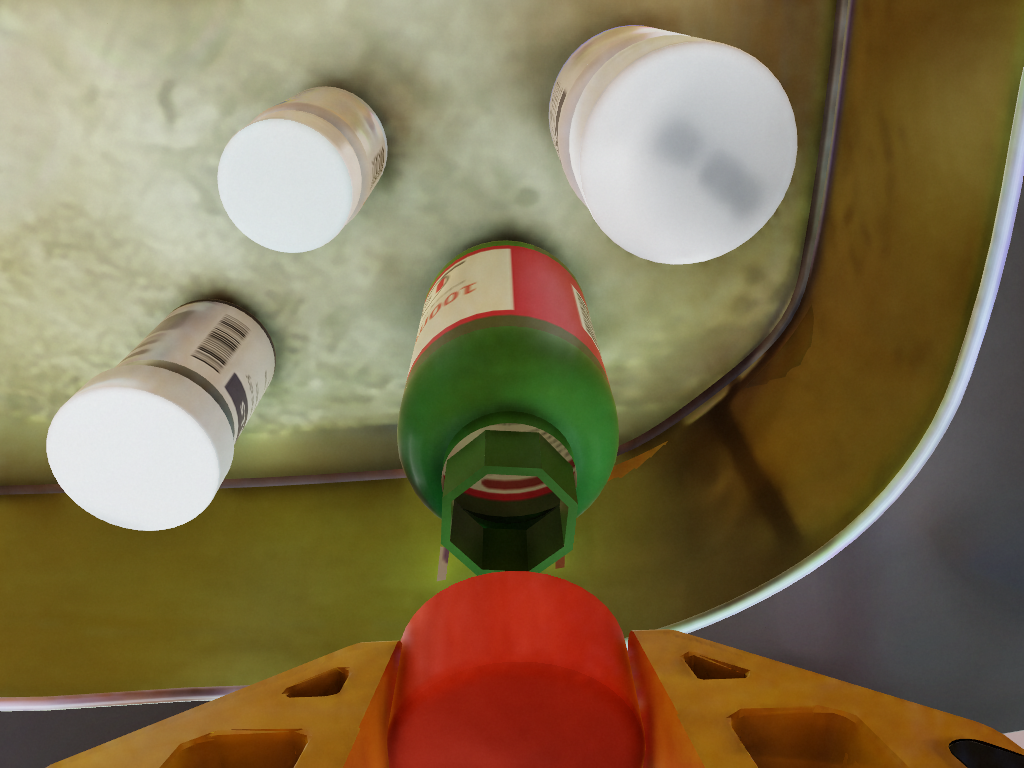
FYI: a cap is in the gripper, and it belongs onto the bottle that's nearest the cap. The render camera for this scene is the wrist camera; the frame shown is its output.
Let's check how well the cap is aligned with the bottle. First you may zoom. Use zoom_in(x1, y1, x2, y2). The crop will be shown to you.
zoom_in(280, 218, 830, 768)
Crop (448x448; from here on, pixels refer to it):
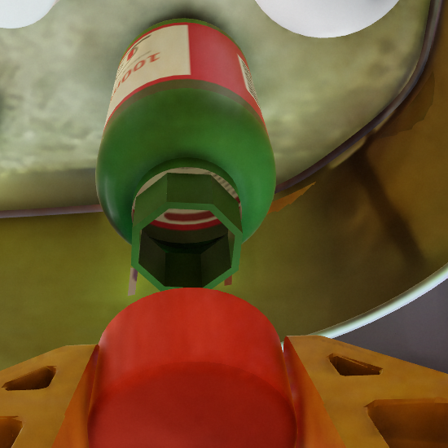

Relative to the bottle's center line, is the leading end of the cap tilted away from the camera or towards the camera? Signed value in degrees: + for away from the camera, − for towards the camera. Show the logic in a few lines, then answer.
Leading end at (189, 359)
10 mm back along its center line: (191, 415)
If it were straight, that would be at (190, 415)
The difference has a component of 0.6 px towards the camera
At about 5.3 px/mm, that's 0.6 / 5.3 = 0.1 mm
Its back end leans asin(0.1 / 10) = 1° that way, so its leading end points away from the camera
Final answer: 1

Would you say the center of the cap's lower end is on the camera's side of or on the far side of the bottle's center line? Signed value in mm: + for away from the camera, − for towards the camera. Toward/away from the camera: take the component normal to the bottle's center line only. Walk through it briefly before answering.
Leading end at (189, 359), bottle at (185, 249)
Gap along the axis ≈ 29.2 mm
Pushed straight on, it lands at (186, 243)
Its miss has a component of 6.6 px towards the camera
Scale that way ≈ 4.37 px/mm
Offset = 6.6 / 4.37 = 1.5 mm
Final answer: -1.5

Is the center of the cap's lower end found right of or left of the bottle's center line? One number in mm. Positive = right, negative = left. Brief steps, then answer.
Leading end at (189, 359), bottle at (185, 249)
Gap along the axis ≈ 29.2 mm
Pushed straight on, it lands at (186, 243)
Its miss has a component of 1.3 px right
Scale that way ≈ 5.31 px/mm
Offset = 1.3 / 5.31 = 0.2 mm
Final answer: 0.2
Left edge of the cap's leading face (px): (96, 362)
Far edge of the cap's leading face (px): (190, 425)
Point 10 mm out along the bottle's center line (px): (186, 284)
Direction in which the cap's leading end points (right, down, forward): [-0.02, -0.43, 0.90]
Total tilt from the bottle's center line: 1°
